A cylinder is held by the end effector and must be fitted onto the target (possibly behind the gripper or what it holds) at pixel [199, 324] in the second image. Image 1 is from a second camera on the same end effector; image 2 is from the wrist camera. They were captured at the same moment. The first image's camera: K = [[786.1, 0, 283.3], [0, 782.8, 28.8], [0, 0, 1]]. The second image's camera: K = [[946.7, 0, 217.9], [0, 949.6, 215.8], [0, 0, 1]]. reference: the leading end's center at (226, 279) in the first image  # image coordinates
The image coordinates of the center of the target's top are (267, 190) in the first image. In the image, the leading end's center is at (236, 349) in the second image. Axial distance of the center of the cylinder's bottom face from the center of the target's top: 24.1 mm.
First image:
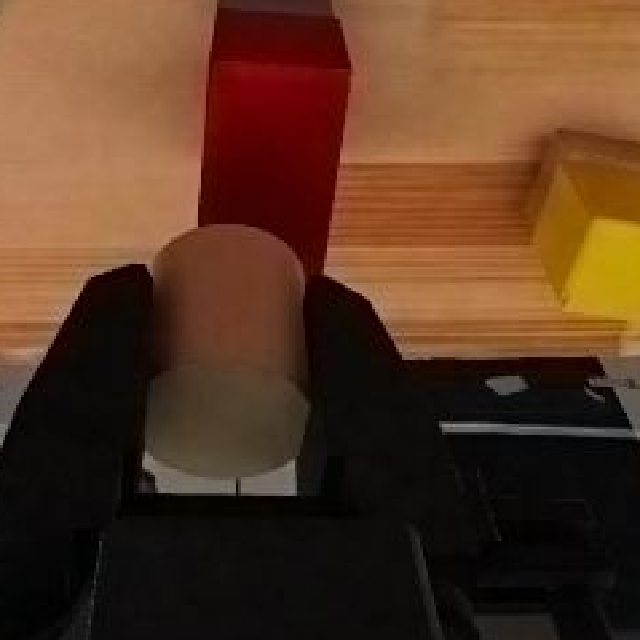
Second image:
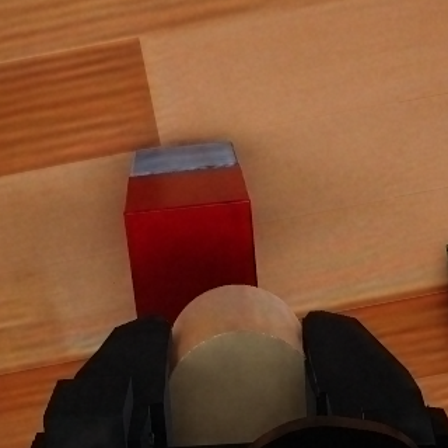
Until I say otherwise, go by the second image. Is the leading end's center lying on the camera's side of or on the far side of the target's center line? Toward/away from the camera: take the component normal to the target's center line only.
camera's side
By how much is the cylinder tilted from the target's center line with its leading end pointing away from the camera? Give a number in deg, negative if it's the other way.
+5
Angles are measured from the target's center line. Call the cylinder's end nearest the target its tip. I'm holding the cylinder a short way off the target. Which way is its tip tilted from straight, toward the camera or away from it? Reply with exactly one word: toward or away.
away
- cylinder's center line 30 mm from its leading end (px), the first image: (214, 423)
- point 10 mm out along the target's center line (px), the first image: (267, 218)
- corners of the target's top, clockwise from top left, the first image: (206, 60), (353, 71), (320, 302), (192, 294)
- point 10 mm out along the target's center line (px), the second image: (201, 342)
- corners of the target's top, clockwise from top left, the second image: (121, 212), (250, 198), (271, 428), (152, 441)
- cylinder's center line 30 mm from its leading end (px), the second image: (248, 405)
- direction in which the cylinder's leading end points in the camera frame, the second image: [-0.06, -0.21, 0.98]
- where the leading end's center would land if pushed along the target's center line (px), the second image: (228, 305)
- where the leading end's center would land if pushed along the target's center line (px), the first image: (232, 203)
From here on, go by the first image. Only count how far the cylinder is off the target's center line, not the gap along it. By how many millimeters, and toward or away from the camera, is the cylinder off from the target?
3.8 mm away from the camera.
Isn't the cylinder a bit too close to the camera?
No
